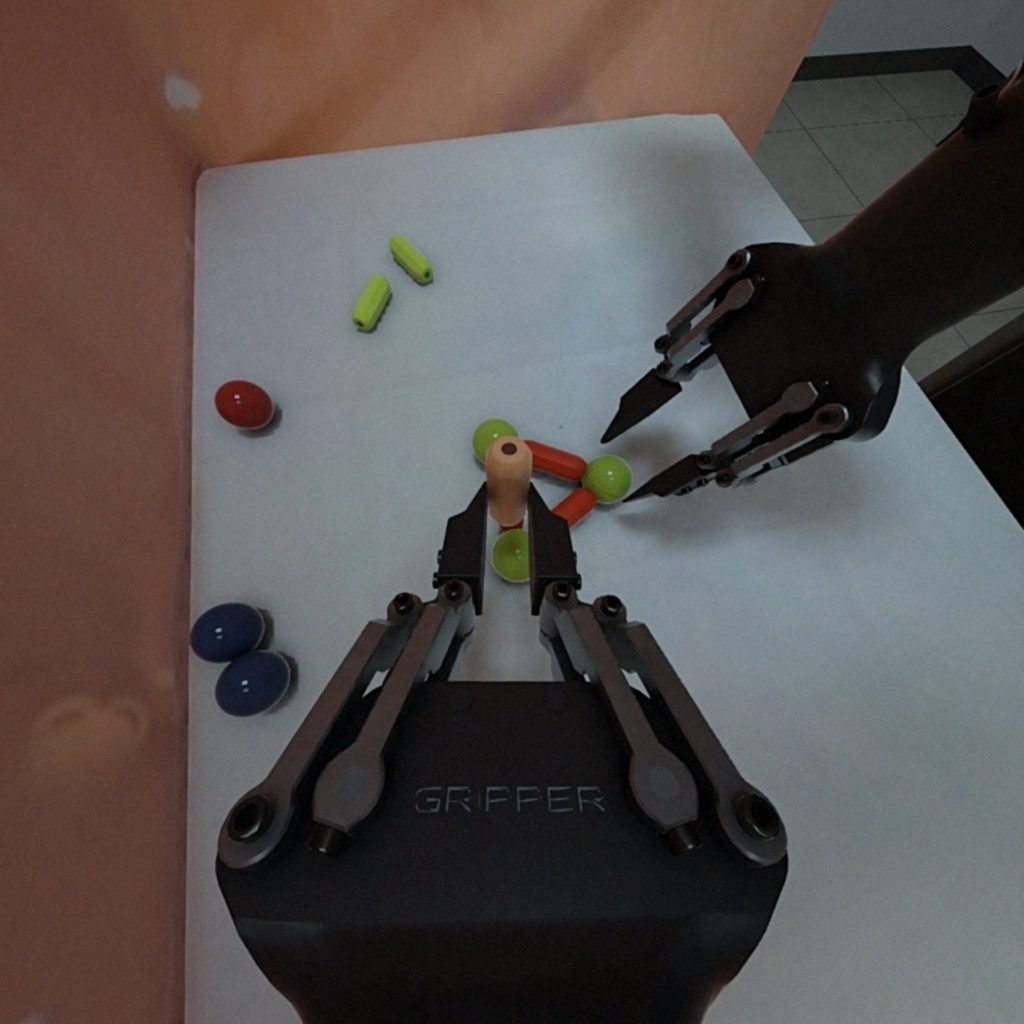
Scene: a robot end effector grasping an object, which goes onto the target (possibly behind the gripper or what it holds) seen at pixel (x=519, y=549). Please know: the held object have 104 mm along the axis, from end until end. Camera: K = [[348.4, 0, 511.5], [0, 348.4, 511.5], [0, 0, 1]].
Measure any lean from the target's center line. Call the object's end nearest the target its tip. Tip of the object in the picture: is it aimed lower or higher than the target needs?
lower
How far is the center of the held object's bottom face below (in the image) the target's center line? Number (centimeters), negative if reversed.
-0.3
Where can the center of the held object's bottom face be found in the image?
(506, 537)
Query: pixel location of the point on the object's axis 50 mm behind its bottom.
(507, 488)
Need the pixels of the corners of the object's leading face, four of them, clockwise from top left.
(480, 536), (507, 514), (532, 538), (505, 561)
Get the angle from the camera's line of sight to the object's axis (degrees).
25 degrees
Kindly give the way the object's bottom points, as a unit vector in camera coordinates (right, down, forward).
[-0.02, 0.48, 0.88]
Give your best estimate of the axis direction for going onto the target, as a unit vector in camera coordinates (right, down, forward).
[-0.03, 0.31, 0.95]
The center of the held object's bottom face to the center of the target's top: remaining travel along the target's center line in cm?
Can't tell exactly when looking along the axis: roughly 1.1 to 3.3 cm. A look from the side would help.
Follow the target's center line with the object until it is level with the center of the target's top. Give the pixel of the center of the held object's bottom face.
(506, 544)
